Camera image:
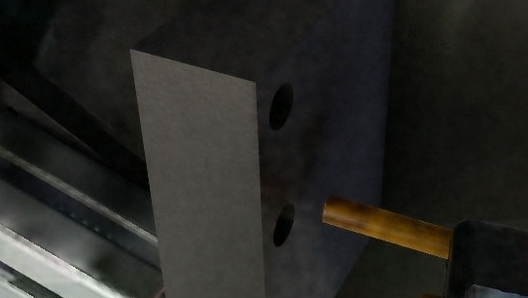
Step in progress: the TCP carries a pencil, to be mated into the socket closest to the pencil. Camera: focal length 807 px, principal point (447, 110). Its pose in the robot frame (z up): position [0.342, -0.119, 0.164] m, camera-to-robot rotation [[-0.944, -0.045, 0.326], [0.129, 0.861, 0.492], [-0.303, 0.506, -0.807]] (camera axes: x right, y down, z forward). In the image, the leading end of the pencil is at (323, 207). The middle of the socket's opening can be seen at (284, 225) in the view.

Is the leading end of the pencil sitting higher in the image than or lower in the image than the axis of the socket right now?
higher

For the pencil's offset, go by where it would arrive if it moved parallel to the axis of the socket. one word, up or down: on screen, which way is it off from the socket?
up

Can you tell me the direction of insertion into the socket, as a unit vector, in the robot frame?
[0.97, -0.24, 0.00]

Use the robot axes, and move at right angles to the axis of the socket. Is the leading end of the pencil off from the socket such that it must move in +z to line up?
yes

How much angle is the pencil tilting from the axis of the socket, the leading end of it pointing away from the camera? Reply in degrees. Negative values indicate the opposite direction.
-7

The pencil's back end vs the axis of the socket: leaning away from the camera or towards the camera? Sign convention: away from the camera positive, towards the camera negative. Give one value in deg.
7

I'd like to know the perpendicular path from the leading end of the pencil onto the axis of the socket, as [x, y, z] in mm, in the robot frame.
[0.6, 2.3, 6.4]
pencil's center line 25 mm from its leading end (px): (430, 238)
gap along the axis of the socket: 6.4 mm
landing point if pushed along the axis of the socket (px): (297, 199)

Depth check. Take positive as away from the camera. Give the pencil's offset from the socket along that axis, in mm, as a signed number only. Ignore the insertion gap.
+2.9

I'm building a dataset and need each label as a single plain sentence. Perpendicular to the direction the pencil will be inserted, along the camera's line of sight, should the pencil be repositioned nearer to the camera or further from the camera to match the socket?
It should be repositioned nearer to the camera.

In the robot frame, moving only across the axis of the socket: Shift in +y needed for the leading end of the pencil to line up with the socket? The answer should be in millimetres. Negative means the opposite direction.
2.3
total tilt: 7°
